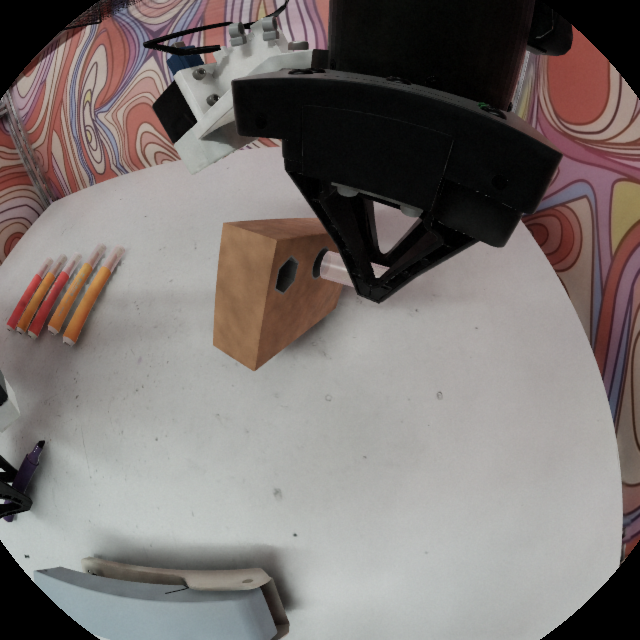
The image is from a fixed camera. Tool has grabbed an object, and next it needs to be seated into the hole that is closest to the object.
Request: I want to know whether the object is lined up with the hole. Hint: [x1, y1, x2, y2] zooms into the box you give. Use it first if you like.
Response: [270, 220, 370, 320]
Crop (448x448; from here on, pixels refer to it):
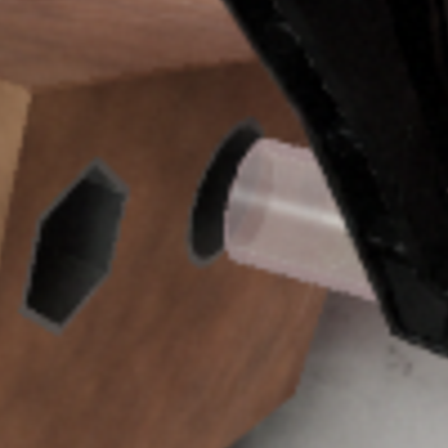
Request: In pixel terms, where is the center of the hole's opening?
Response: (227, 193)
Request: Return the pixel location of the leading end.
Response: (251, 199)
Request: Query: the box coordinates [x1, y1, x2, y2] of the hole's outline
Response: [190, 126, 261, 258]
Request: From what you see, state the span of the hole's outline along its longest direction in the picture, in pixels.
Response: 141
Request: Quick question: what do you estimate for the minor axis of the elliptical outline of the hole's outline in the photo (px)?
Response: 52
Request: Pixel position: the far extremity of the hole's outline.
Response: (249, 202)
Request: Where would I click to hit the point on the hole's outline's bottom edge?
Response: (201, 258)
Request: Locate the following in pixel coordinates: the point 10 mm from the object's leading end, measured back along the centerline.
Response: (328, 221)
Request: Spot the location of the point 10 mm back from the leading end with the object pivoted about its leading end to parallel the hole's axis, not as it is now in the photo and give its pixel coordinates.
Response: (325, 229)
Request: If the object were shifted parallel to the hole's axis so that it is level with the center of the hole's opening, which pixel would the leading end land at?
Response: (228, 191)
